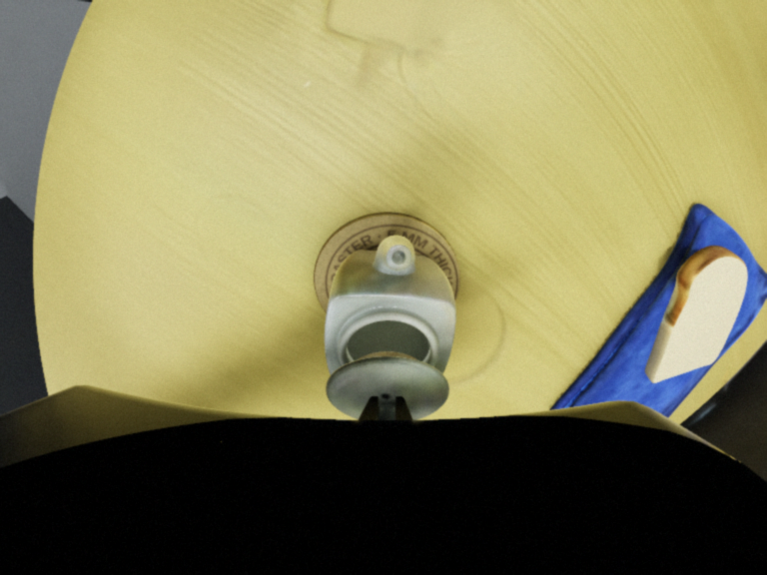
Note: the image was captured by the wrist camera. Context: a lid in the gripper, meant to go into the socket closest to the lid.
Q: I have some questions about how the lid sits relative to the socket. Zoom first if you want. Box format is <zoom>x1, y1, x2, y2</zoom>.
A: <zoom>310, 290, 480, 460</zoom>
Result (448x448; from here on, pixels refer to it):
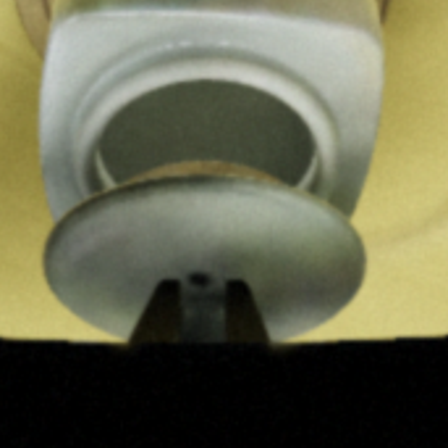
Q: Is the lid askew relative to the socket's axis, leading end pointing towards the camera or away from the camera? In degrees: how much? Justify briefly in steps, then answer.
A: Leading end at (204, 222)
20 mm back along its center line: (203, 320)
If it were straight, that would be at (204, 309)
The difference has a component of 13.2 px away from the camera
At about 3.73 px/mm, that's 13.2 / 3.73 = 3.5 mm
Its rear end leans asin(3.5 / 20) = 10° that way, so its leading end points towards the camera
Answer: towards, 10°
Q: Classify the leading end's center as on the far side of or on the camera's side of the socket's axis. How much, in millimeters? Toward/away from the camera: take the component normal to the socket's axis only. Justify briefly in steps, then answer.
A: Leading end at (204, 222), socket at (207, 172)
Gap along the axis ≈ 5.9 mm
Pushed straight in, it lands at (205, 199)
Its miss has a component of 26.3 px away from the camera
Scale that way ≈ 4.0 px/mm
Offset = 26.3 / 4.0 = 6.6 mm
Answer: far side, 6.6 mm
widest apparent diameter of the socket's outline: 227 px
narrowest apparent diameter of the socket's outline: 167 px
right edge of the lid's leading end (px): (307, 222)
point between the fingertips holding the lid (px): (203, 302)
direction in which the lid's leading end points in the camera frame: [0.02, -0.66, 0.75]
